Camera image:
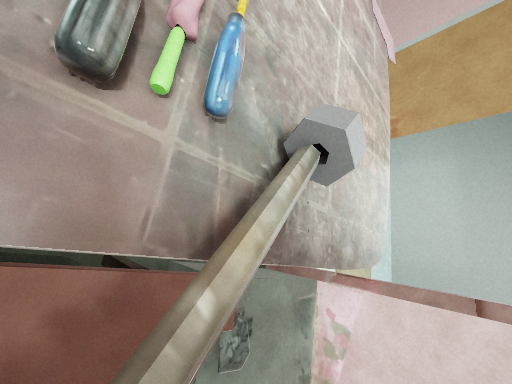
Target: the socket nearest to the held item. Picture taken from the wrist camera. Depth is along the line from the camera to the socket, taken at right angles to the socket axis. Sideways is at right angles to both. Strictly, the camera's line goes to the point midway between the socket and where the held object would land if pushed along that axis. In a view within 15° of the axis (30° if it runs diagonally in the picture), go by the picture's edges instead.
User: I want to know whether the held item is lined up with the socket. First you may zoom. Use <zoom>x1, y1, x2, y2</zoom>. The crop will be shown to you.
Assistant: <zoom>260, 120, 360, 220</zoom>
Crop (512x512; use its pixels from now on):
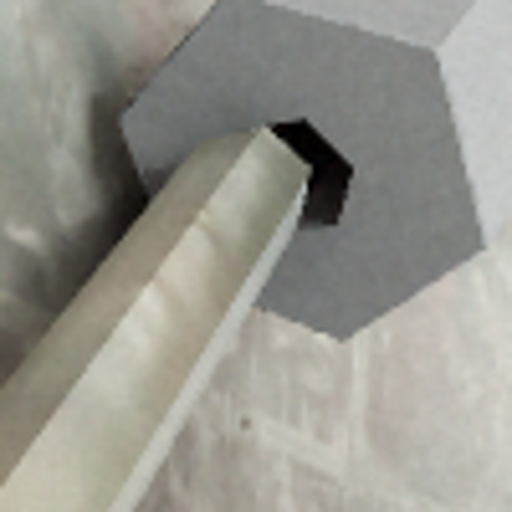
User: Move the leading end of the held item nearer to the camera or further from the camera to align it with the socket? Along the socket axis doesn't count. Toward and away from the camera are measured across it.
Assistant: Nearer
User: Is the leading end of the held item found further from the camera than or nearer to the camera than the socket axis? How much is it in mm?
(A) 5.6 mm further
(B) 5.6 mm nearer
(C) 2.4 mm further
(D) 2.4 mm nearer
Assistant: C
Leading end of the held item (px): [253, 178]
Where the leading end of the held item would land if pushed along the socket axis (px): [260, 169]
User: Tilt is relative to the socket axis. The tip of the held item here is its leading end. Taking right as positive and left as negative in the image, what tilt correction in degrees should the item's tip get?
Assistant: 4°
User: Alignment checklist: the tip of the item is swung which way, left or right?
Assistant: left
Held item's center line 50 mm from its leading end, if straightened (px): [112, 335]
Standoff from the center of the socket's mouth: 3.2 mm
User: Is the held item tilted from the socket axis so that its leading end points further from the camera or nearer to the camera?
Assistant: Further
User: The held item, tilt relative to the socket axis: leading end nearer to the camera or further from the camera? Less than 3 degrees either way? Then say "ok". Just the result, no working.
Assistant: Further
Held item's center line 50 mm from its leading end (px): [153, 325]
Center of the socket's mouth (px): [289, 178]
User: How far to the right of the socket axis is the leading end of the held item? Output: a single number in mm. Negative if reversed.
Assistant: -4.8
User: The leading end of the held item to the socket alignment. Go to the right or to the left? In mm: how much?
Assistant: Right, 4.8 mm
